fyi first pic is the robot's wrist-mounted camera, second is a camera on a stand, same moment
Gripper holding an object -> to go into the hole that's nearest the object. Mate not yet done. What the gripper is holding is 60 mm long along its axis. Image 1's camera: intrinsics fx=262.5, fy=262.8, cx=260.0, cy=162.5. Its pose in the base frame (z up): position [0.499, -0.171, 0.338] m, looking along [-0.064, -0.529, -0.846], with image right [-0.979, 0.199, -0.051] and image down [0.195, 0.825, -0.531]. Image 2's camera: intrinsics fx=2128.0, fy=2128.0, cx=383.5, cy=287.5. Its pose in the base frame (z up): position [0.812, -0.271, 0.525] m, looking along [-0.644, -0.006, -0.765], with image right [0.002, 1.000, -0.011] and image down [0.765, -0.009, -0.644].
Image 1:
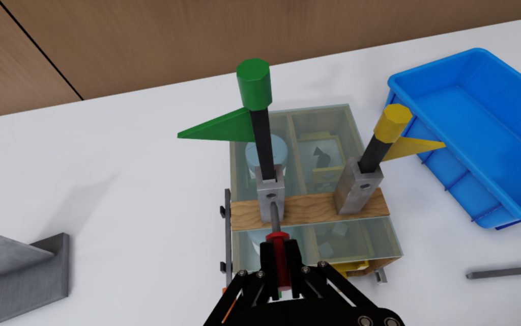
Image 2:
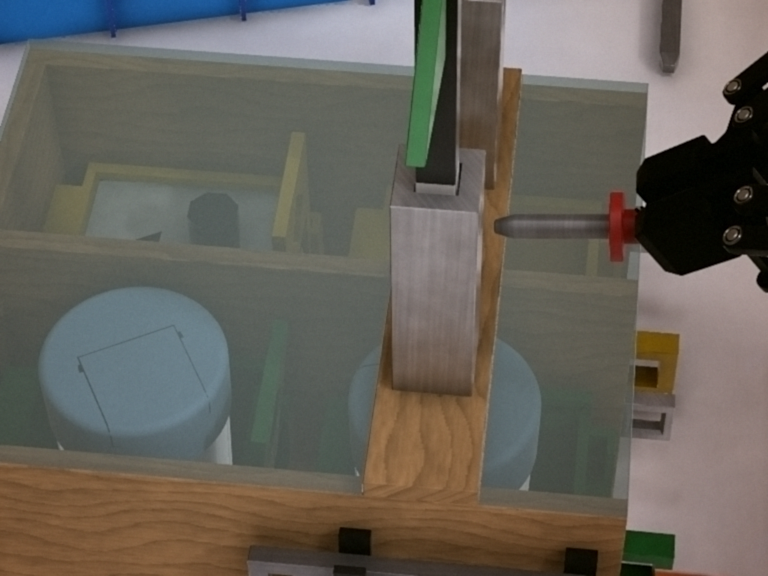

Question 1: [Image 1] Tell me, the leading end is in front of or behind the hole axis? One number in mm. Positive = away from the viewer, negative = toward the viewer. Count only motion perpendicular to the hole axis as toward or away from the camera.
4.1
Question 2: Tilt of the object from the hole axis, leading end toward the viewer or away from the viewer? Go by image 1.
Away
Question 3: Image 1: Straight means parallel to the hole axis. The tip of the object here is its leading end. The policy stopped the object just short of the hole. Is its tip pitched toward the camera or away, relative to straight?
Its tip is pitched away from the camera.
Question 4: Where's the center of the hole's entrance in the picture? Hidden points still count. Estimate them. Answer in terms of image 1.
(271, 196)
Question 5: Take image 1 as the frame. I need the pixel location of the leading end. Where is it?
(272, 202)
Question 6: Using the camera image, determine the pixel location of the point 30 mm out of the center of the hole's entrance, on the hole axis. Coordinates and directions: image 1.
(276, 236)
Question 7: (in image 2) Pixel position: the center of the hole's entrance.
(480, 216)
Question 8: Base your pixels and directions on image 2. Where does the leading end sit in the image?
(494, 226)
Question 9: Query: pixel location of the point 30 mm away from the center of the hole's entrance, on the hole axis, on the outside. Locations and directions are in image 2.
(610, 226)
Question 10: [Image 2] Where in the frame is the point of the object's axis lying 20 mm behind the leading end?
(580, 226)
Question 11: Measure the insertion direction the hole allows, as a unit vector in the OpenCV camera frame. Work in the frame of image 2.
[-0.99, -0.08, 0.08]
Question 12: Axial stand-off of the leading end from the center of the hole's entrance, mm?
3.3 mm
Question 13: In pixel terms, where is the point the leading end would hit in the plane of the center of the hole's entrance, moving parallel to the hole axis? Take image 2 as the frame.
(480, 225)
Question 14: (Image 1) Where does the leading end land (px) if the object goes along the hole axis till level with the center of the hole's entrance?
(272, 198)
